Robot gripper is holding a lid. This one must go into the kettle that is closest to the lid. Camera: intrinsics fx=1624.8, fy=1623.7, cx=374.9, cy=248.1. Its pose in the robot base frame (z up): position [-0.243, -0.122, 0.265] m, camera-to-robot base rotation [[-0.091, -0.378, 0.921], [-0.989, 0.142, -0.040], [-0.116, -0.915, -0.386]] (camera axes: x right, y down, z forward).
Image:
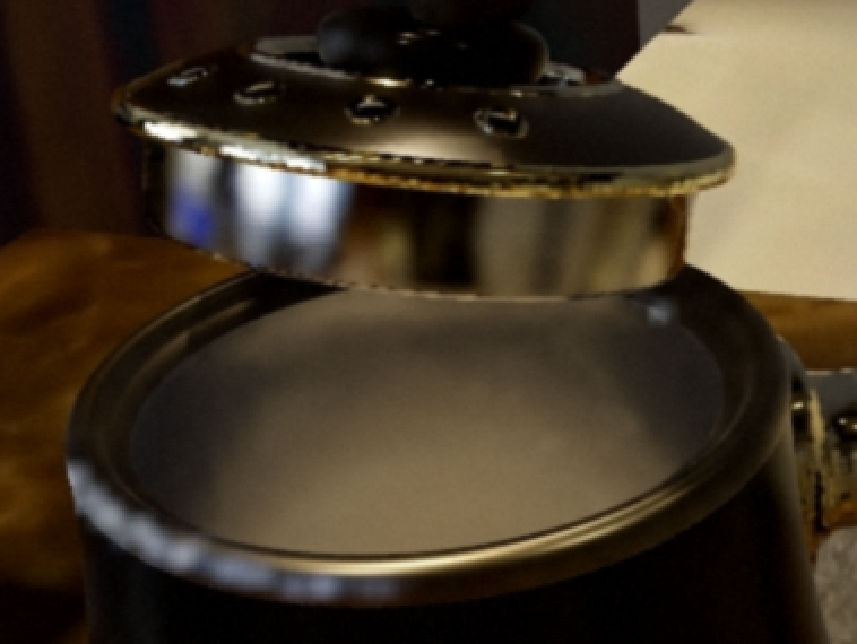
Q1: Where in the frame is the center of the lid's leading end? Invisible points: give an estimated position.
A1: (413, 231)
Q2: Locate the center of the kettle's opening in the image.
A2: (419, 364)
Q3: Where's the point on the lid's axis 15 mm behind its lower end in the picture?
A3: (424, 117)
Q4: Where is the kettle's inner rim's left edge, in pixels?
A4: (93, 401)
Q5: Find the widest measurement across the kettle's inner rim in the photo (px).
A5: 665 px
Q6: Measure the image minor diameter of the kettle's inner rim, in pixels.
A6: 308 px
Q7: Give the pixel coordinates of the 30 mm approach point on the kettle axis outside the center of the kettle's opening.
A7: (393, 144)
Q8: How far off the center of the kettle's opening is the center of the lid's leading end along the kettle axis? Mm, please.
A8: 14.4 mm
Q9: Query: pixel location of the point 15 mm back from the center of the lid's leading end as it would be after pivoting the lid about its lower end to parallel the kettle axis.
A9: (400, 122)
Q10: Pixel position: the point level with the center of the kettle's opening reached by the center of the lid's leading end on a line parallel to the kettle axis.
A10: (424, 331)
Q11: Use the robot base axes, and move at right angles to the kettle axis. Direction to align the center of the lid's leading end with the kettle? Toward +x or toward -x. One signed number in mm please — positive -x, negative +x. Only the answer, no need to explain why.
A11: 9.4
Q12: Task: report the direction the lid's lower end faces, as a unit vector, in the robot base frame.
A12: [-0.16, 0.22, -0.96]
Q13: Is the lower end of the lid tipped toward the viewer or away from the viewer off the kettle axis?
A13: Toward
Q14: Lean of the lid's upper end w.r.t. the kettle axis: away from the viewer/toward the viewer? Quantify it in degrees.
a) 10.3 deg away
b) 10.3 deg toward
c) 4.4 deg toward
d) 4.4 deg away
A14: a
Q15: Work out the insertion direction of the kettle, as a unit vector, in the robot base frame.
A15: [0.00, 0.00, -1.00]
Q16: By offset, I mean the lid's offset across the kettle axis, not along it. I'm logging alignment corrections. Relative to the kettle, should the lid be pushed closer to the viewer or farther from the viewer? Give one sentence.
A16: It should be pushed closer to the viewer.
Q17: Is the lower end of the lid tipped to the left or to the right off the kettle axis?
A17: Left
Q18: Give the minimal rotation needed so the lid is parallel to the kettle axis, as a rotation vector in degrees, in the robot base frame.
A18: [-13, -9, 0]
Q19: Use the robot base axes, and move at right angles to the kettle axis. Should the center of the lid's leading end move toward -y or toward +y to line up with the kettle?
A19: +y
